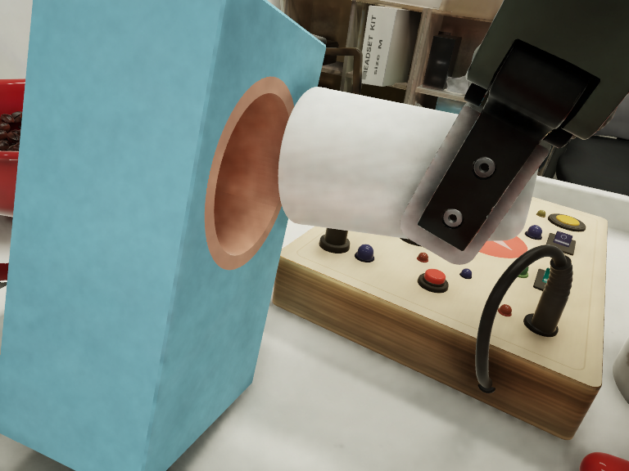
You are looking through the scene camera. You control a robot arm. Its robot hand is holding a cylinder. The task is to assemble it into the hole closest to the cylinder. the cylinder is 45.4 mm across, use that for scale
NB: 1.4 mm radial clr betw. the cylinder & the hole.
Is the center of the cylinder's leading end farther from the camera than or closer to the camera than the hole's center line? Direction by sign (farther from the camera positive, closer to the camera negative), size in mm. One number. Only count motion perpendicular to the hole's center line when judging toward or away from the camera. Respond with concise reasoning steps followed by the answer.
Leading end at [309, 157], hole at [257, 176]
Gap along the axis ≈ 6.2 mm
Pushed straight in, it lands at [292, 152]
Its miss has a component of 28.0 px farther from the camera
Scale that way ≈ 1.15 px/mm
Offset = 28.0 / 1.15 = 24.3 mm
So: 24.3
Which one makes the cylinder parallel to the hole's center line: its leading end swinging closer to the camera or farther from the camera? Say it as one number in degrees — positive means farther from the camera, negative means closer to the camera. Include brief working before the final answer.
If it were straight, the cylinder would be seen about 72° from end-on
It's seen about 67° from end-on
Its rear end leans 72 - 67 = 5° closer to the camera, so its leading end points farther from the camera
So: -5
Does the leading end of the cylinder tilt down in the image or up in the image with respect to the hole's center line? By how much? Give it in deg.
4° down
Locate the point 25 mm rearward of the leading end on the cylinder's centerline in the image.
[380, 168]
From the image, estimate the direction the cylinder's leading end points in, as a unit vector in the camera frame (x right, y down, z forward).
[-0.91, -0.21, 0.35]
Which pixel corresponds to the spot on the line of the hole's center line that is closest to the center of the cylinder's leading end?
[276, 182]
